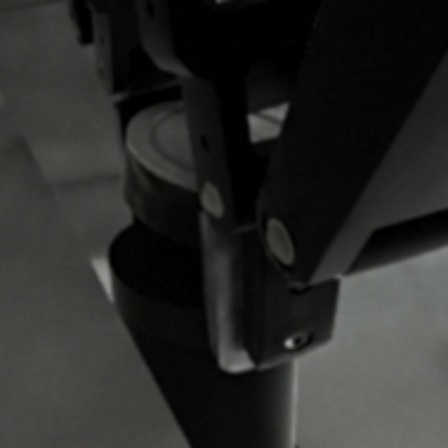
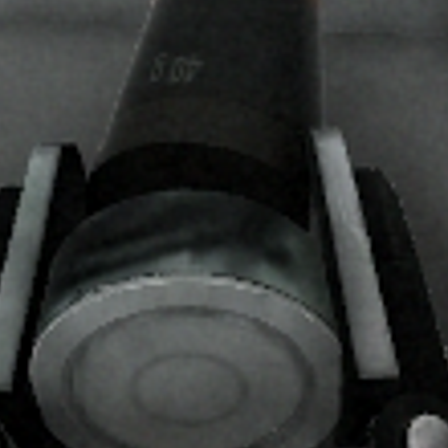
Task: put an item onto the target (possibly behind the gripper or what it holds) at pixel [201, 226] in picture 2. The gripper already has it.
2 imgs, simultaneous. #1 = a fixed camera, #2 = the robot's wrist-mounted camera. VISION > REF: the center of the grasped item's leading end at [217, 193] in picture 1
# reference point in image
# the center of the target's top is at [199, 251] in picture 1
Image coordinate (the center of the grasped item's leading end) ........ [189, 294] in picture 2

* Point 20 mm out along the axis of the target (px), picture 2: [178, 358]
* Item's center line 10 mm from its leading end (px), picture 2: [188, 367]
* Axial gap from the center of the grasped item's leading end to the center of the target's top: 13.5 mm
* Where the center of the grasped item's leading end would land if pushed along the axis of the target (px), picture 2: [203, 210]
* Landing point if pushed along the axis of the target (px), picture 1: [219, 248]
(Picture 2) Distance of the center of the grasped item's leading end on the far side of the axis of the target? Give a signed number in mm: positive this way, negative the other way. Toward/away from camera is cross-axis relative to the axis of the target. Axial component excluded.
-4.3
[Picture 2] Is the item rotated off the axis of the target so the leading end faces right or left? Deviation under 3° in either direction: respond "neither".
Left
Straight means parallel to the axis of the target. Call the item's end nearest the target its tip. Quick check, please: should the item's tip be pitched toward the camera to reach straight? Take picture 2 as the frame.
Yes
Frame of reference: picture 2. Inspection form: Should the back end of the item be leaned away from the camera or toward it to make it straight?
The back end should be leaned 8° away from the camera.
